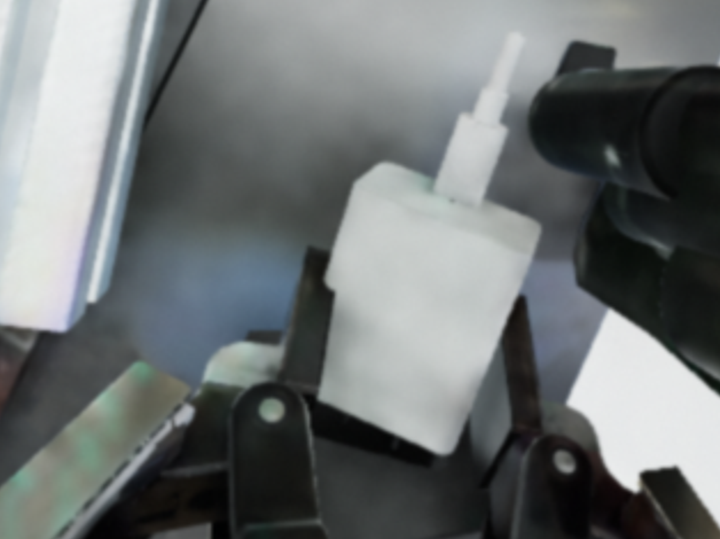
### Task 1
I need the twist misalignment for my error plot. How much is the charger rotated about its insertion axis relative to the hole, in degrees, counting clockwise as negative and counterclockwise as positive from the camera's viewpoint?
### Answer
-11.2°
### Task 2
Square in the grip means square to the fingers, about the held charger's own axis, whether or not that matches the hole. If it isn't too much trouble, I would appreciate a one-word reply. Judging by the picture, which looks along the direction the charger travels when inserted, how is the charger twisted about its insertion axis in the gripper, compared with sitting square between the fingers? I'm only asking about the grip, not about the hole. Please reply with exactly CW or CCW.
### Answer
CW
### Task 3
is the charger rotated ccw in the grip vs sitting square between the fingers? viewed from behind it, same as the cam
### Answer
no
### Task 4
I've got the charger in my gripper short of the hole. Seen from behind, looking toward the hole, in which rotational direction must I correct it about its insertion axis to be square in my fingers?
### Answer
Counter-clockwise
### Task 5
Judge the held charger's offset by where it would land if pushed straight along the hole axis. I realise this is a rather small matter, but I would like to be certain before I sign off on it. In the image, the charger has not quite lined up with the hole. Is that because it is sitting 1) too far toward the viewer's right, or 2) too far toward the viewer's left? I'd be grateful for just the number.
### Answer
1
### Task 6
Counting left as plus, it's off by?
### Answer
-1.5 mm
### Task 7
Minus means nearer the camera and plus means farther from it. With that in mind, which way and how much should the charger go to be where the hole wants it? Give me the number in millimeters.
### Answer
+4.1 mm
